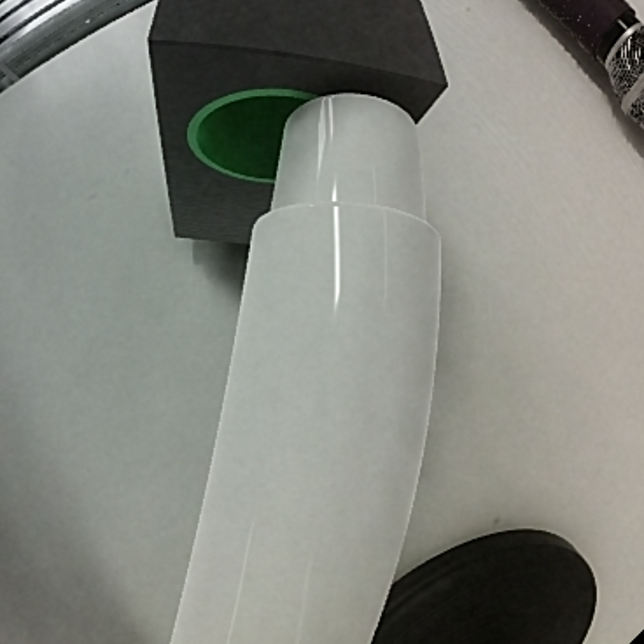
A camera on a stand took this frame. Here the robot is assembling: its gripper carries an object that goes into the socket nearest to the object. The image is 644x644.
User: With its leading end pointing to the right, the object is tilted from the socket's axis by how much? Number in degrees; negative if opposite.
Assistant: 5

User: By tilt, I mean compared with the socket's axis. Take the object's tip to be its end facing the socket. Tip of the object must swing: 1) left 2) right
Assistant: 1

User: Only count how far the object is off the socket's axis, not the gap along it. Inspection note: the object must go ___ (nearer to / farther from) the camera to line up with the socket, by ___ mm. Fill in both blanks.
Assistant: Farther from, 6.9 mm

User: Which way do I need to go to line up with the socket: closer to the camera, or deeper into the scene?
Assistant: Deeper into the scene.

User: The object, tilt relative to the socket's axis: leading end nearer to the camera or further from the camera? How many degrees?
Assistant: 0 deg

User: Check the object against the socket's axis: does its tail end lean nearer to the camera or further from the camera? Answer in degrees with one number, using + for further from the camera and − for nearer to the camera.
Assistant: 0

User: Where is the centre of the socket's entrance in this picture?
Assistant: [275, 144]

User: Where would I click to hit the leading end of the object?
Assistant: [351, 132]

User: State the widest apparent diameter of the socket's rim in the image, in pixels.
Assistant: 158

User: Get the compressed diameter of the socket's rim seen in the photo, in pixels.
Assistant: 84

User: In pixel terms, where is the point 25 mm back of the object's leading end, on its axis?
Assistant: [344, 263]

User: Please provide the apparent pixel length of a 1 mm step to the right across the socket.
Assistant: 4.8

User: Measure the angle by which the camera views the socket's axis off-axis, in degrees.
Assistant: 59

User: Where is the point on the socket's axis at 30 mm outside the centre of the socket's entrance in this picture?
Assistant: [269, 290]

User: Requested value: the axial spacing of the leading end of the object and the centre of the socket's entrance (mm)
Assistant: 1.9

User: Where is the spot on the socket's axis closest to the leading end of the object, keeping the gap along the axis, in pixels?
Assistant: [274, 152]

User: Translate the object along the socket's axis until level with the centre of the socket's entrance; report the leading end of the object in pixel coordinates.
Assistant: [350, 124]

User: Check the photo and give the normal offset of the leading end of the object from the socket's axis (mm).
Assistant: 16.6
